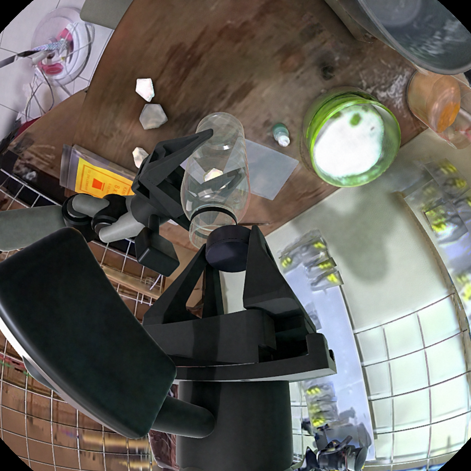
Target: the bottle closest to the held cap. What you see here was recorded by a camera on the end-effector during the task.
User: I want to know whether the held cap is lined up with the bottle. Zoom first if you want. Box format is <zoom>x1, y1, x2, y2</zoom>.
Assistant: <zoom>170, 160, 310, 300</zoom>
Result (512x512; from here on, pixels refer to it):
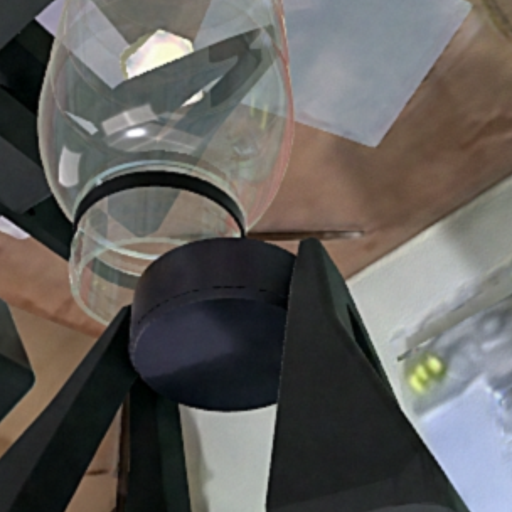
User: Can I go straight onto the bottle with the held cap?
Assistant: No. Swing the held cap's tail end 7 degrees to the far side, pivoting on its leading end. Shift the held cap 15.1 mm left and 4.7 mm to the far side. Then push it straight on.
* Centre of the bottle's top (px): [155, 291]
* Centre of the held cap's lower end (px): [228, 305]
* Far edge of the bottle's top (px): [157, 337]
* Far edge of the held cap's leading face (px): [223, 362]
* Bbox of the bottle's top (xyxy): [70, 238, 241, 336]
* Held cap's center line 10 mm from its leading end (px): [228, 344]
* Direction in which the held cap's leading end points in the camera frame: [-0.02, -0.73, 0.68]
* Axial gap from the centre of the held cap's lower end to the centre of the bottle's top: 6.2 mm
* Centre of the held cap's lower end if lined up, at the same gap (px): [154, 316]
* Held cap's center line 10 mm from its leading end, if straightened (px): [228, 347]
